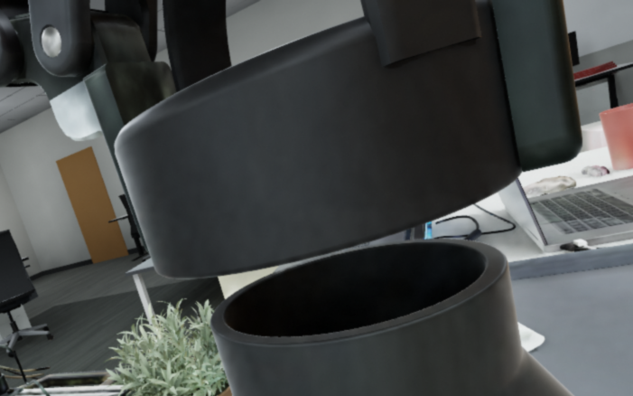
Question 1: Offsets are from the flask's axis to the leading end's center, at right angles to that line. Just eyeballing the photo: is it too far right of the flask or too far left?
It's too far left.
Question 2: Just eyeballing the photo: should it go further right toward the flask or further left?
It should go further right.
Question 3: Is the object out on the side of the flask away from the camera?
No
